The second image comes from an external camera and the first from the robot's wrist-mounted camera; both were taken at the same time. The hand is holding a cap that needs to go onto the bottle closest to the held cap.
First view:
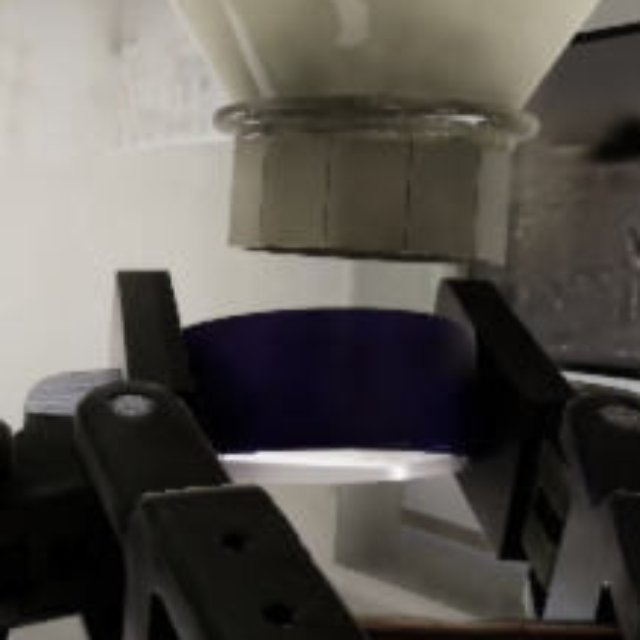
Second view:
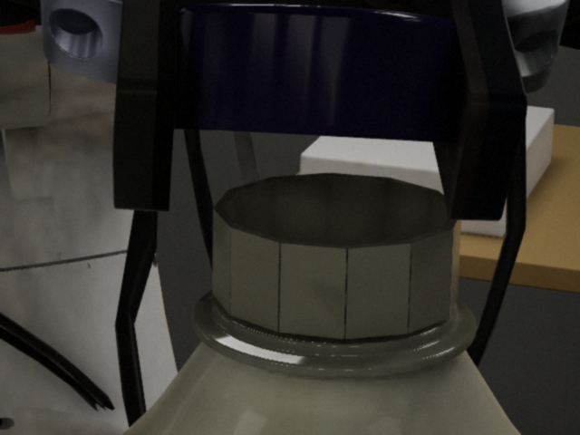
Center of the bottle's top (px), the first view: (363, 255)
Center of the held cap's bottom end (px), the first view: (313, 340)
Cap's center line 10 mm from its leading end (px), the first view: (316, 415)
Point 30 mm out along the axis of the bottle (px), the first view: (349, 487)
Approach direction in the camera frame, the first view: [0.07, -1.00, 0.03]
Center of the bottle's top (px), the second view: (338, 207)
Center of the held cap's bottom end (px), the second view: (307, 137)
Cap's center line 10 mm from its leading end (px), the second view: (310, 64)
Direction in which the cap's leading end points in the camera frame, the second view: [-0.04, 1.00, 0.05]
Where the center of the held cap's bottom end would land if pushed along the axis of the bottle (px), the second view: (305, 216)
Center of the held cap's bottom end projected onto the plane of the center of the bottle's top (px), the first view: (319, 253)
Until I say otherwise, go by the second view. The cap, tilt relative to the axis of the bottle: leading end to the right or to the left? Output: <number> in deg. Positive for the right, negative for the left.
-1
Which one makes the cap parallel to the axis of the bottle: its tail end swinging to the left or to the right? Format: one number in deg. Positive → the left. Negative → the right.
+1
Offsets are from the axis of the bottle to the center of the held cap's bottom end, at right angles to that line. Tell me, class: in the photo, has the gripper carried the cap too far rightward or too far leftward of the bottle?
It has carried it too far leftward.
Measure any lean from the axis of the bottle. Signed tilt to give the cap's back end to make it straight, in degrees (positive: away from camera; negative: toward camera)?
-15°
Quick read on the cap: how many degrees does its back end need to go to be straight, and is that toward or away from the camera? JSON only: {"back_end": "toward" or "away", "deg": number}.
{"back_end": "toward", "deg": 15}
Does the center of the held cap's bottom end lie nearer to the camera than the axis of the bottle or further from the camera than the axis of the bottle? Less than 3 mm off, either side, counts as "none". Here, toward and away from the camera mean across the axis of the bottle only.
Nearer
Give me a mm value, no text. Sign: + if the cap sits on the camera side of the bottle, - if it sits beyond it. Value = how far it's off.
4
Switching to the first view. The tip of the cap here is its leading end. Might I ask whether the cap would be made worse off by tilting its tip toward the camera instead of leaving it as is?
No
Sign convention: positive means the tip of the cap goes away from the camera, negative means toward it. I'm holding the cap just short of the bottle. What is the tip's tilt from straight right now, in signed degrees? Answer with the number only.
14
